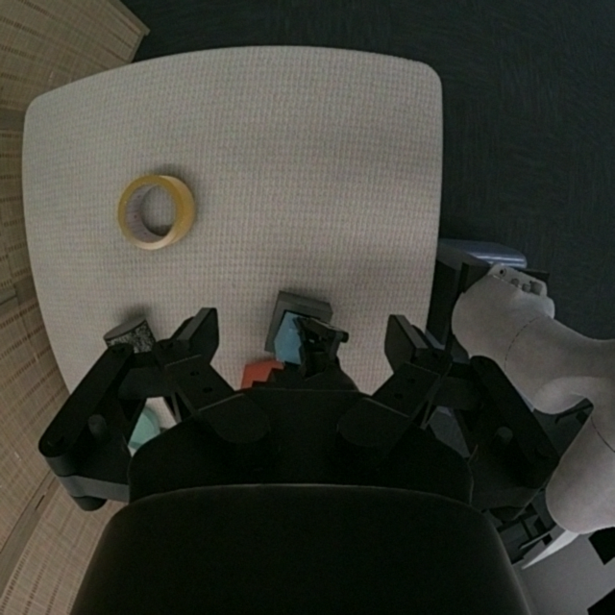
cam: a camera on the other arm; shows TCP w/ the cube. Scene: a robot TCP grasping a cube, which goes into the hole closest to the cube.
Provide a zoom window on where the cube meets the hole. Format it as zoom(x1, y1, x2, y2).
zoom(250, 280, 350, 380)
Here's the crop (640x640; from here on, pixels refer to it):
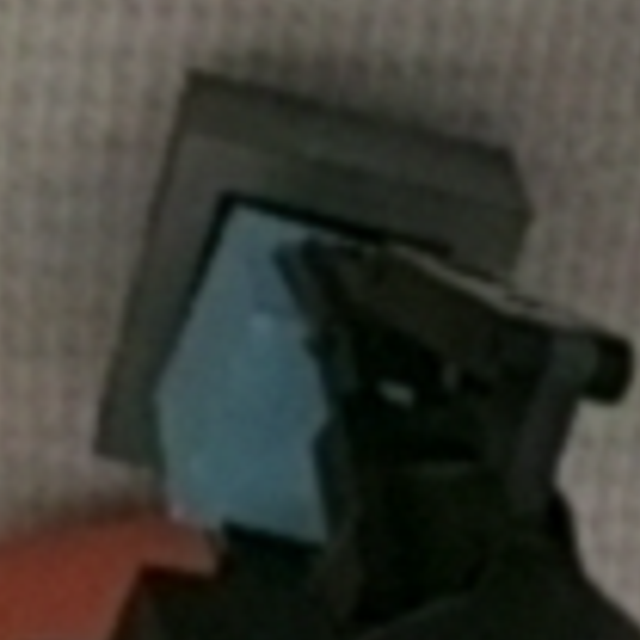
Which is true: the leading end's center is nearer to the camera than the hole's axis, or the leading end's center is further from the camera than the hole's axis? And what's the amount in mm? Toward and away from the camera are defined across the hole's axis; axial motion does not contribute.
0.2 mm nearer
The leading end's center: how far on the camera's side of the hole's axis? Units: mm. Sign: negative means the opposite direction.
0.2
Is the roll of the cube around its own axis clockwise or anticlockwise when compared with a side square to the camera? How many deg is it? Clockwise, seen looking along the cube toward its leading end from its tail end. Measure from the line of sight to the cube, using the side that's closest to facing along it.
33° clockwise
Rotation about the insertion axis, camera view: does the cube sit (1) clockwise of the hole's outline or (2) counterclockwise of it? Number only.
1
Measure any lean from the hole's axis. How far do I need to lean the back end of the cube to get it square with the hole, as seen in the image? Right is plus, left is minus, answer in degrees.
-5°
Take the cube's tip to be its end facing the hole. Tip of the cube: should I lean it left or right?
Right.
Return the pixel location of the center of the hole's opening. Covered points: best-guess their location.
(305, 323)
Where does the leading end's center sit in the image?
(299, 332)
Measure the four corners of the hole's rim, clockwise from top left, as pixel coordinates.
(219, 188), (454, 247), (386, 449), (161, 396)
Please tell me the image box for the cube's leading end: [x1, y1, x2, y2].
[155, 204, 444, 451]
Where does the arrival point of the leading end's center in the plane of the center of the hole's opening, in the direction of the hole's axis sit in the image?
(299, 323)
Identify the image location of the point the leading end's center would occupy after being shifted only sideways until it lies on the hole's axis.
(305, 333)
